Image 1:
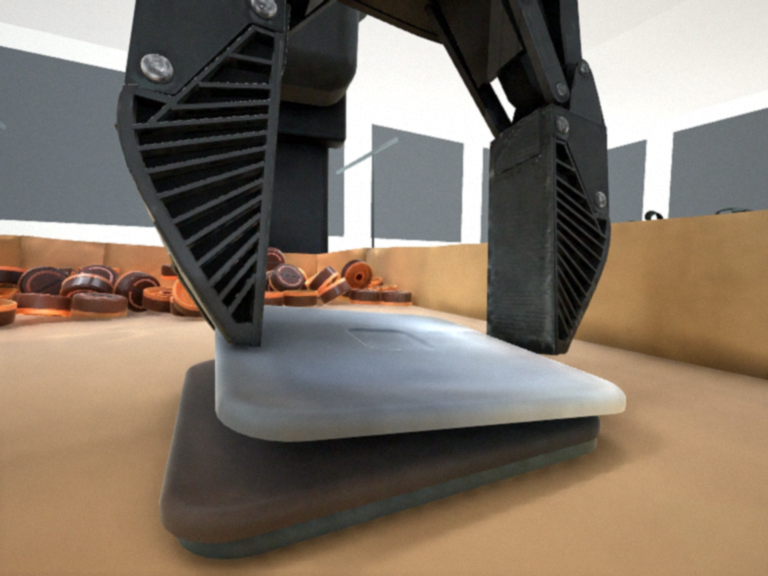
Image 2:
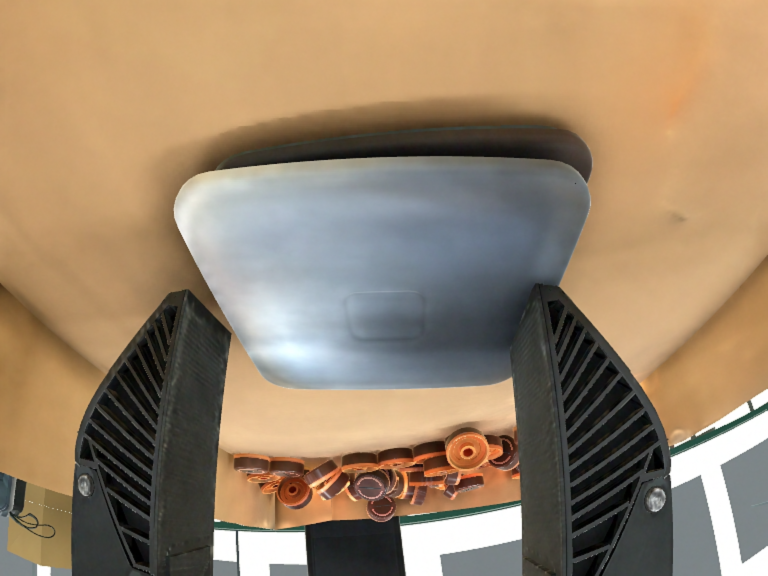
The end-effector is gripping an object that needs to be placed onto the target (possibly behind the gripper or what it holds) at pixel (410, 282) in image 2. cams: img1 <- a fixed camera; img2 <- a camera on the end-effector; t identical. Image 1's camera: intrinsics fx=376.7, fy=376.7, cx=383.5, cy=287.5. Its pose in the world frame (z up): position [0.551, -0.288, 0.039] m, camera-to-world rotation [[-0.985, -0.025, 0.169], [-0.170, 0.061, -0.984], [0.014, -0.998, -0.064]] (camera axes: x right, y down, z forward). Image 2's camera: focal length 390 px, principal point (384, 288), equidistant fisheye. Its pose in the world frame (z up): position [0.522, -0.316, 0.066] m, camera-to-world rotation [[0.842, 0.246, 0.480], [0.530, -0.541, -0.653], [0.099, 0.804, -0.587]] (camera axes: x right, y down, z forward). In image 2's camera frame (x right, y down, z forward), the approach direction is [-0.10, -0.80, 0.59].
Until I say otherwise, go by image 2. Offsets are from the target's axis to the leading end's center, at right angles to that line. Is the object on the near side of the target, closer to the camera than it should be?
Yes
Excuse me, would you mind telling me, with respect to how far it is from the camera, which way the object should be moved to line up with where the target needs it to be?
Farther from the camera
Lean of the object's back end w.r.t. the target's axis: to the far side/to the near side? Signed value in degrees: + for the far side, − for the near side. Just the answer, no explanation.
-5
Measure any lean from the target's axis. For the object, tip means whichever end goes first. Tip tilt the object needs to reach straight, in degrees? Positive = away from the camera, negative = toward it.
-5°
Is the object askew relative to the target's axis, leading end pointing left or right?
right
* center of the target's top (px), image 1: (361, 380)
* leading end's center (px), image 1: (387, 351)
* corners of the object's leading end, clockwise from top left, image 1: (214, 312), (436, 323), (647, 410), (215, 449)
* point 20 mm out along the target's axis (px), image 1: (361, 293)
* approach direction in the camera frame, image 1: [-0.01, 1.00, 0.06]
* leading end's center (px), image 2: (385, 306)
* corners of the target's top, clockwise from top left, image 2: (193, 172), (608, 143), (519, 339), (289, 365)
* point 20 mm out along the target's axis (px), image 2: (423, 360)
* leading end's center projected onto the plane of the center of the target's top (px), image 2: (382, 283)
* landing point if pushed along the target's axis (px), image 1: (387, 377)
